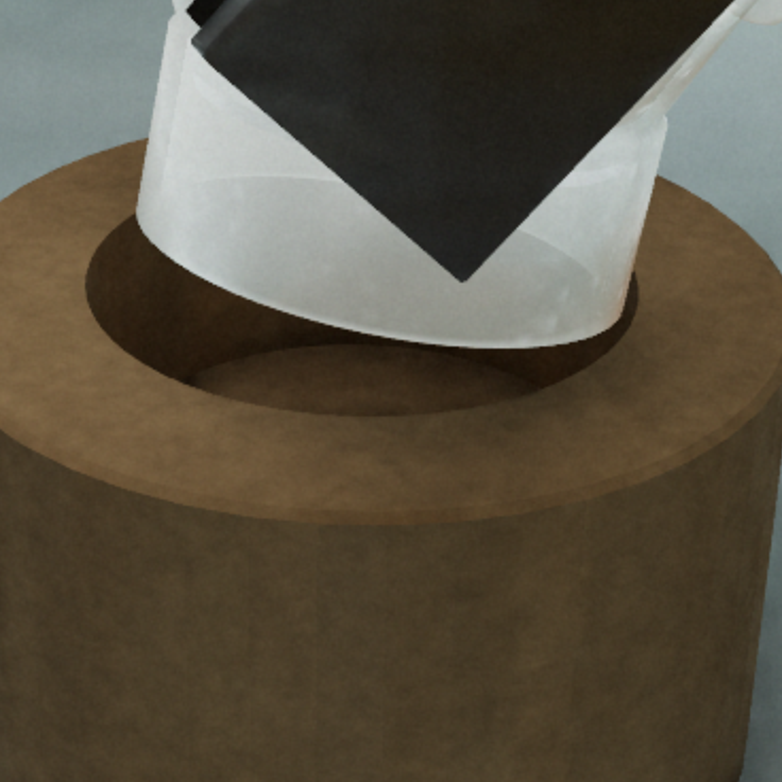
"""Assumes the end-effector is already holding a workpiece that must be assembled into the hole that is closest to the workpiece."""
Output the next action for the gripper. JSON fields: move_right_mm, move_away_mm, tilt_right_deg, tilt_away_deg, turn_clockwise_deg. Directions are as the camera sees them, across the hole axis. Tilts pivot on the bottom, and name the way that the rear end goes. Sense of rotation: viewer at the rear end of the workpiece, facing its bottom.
{"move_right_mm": -1.4, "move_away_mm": 6.3, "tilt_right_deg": -10, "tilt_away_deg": -8, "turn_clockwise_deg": 0}
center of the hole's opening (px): (362, 272)
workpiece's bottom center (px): (380, 252)
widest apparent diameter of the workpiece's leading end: 496 px
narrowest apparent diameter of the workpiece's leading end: 151 px
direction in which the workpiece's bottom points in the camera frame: [-0.19, 0.95, 0.25]
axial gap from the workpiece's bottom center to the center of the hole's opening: 5 mm
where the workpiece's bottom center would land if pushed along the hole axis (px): (379, 309)
